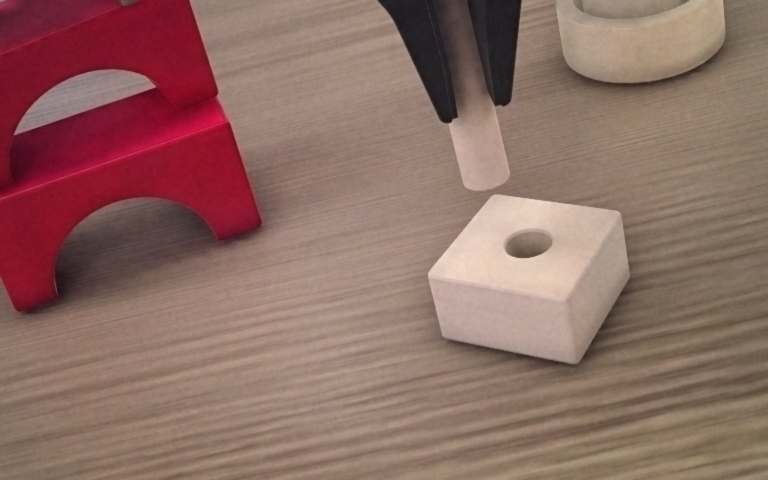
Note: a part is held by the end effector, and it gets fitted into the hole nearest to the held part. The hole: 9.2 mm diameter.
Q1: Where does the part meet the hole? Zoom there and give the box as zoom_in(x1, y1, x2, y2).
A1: zoom_in(320, 40, 650, 370)
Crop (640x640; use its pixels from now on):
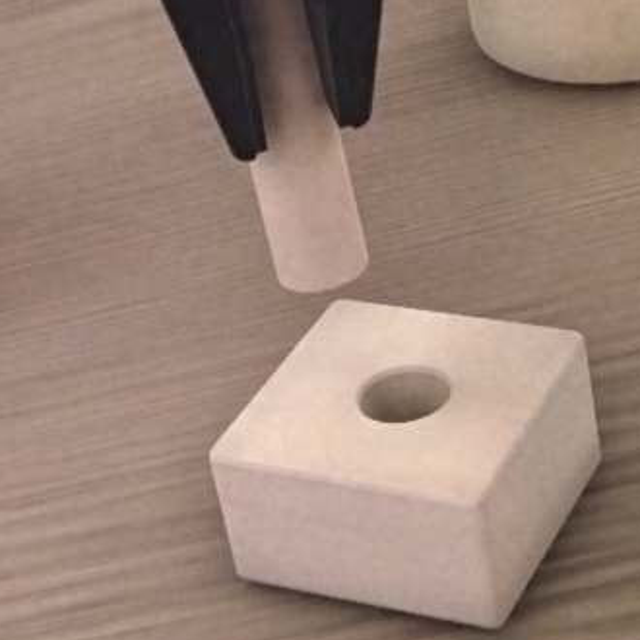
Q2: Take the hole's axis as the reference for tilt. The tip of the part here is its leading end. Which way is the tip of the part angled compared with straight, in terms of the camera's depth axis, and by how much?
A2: Toward the camera, 6°
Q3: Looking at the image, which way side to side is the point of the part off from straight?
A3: Right
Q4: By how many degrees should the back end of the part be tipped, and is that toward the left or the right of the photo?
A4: 2°, toward the right.
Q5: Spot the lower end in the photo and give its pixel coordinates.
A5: (323, 271)
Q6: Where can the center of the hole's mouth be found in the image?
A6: (403, 391)
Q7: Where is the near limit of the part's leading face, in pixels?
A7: (327, 291)
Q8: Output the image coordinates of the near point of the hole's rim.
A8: (409, 418)
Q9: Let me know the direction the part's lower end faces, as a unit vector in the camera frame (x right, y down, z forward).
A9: [0.24, 0.85, 0.46]
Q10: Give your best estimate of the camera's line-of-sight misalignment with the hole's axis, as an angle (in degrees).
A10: 55 deg
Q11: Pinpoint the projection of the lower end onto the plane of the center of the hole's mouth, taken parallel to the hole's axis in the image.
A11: (351, 407)
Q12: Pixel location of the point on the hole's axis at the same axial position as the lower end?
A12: (377, 254)
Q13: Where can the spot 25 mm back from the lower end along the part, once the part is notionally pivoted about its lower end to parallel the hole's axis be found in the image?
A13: (278, 47)
